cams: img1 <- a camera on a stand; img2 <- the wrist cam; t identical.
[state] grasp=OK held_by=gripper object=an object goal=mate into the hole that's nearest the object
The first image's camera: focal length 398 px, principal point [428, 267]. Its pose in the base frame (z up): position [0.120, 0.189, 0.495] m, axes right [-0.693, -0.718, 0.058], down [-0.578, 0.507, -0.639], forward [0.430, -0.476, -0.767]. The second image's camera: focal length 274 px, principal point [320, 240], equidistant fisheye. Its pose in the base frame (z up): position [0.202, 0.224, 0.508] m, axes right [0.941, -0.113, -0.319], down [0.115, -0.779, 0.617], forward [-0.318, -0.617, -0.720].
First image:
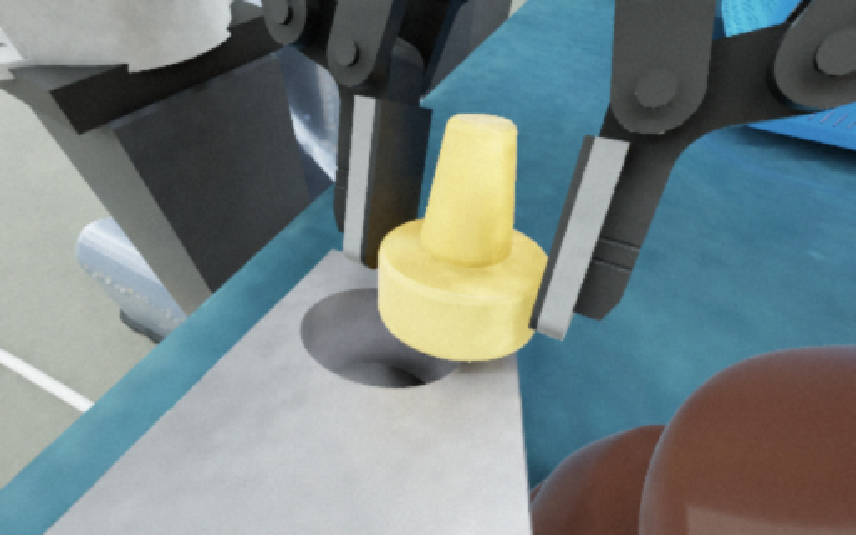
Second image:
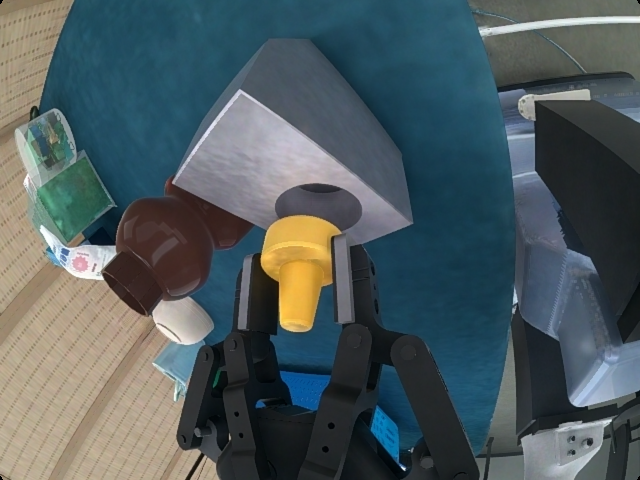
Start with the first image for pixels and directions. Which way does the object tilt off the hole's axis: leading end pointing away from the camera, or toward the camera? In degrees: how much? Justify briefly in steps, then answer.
If it were straight, the object would be seen about 60° from end-on
It's seen about 54° from end-on
Its rear end leans 60 - 54 = 6° toward the camera, so its leading end points away from the camera
Answer: Away, 6°

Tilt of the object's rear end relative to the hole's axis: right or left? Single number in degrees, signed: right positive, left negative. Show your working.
Leading end at [456, 309]
30 mm back along its center line: [472, 193]
If it were straight, that would be at [485, 191]
The difference has a component of 13.1 px left
At about 4.7 px/mm, that's 13.1 / 4.7 = 2.8 mm
Its rear end leans asin(2.8 / 30) = 5° that way, so its leading end points right
Answer: -5

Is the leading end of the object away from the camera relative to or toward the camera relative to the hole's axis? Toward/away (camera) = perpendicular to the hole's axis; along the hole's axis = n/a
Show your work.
The first image: leading end at [456, 309], hole at [386, 329]
The second image: leading end at [305, 240], hole at [318, 212]
Let g be the gap along the axis, d the offset away from the first image's camera, and s the offset to the right in the first image
s ≈ 16.0 mm
In the first image it looks 7.3 mm out along the axis: 0.82 g + 0.57 d - 0.06 s = 7.3
In the second image it looks -5.7 mm across the axis (right is positive): 0.77 d - 0.64 s = -5.7
Solving: g = 6.0 mm, d = 5.9 mm
Answer: Away
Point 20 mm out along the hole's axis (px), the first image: [398, 254]
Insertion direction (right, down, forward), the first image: [-0.18, 0.89, 0.42]
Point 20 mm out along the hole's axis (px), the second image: [316, 251]
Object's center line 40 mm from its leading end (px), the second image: [296, 316]
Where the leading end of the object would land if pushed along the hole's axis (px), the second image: [306, 229]
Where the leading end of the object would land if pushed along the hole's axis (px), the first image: [451, 329]

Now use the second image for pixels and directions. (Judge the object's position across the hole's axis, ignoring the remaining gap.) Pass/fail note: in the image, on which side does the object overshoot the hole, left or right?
Left
